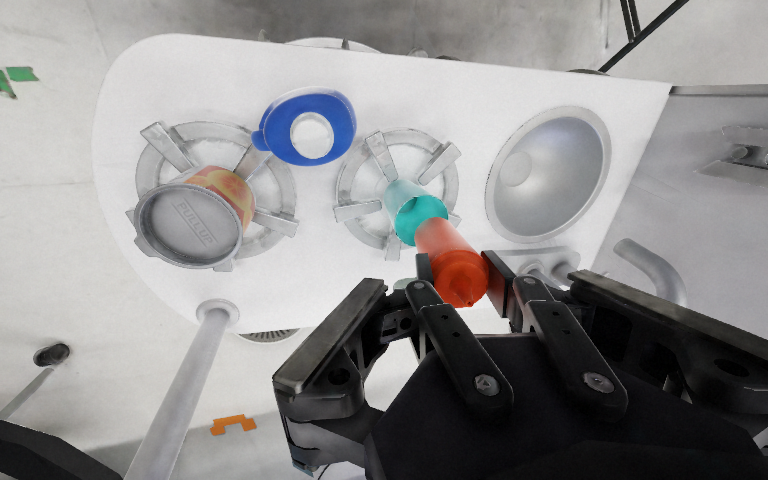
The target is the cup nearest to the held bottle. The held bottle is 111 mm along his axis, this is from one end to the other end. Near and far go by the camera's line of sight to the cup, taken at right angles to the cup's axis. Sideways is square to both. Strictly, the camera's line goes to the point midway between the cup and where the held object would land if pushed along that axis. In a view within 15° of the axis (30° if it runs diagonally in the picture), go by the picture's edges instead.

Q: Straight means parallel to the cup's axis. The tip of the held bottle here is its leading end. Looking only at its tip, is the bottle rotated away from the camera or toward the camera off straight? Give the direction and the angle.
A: Away from the camera, 16.9°

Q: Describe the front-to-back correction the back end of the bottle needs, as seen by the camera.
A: Leaning away from the camera

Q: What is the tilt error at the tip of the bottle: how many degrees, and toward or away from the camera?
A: 16.9° away from the camera

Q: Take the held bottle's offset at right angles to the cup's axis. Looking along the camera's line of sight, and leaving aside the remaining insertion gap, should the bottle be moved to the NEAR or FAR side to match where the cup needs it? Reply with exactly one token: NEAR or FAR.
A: NEAR

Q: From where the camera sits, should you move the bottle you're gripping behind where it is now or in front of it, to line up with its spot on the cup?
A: In front

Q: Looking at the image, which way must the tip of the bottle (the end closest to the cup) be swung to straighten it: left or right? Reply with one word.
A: left

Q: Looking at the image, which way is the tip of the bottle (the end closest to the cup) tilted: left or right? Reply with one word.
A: right

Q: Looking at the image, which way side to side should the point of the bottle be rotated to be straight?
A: Left
